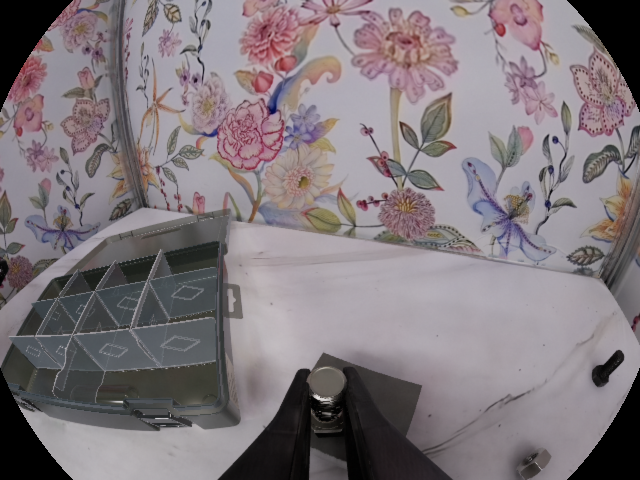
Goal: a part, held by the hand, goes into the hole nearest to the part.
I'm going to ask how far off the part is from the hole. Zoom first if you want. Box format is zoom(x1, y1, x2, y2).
zoom(240, 330, 360, 450)
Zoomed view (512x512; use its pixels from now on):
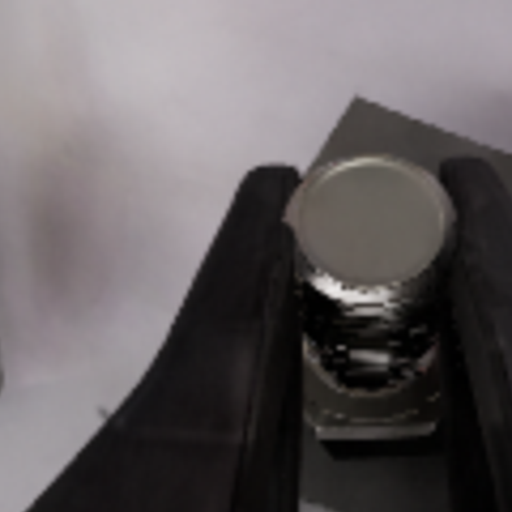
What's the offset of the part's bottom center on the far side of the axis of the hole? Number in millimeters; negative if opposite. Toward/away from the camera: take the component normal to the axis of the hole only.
0.0
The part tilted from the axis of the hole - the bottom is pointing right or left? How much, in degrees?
1 deg left
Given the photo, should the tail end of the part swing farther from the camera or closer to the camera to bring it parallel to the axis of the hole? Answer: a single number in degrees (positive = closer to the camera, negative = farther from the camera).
-4
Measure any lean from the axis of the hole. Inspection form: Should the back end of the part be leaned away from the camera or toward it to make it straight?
The back end should be leaned 4° away from the camera.
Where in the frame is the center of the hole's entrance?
(389, 365)
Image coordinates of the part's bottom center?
(370, 356)
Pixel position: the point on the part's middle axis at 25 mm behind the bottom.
(370, 302)
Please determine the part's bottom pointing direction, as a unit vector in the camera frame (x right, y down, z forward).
[0.02, 0.83, 0.56]
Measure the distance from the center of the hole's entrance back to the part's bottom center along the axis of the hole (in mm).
4.3
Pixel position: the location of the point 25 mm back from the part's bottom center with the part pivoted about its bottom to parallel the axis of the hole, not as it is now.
(366, 289)
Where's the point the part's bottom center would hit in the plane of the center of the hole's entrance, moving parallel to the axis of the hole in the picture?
(370, 365)
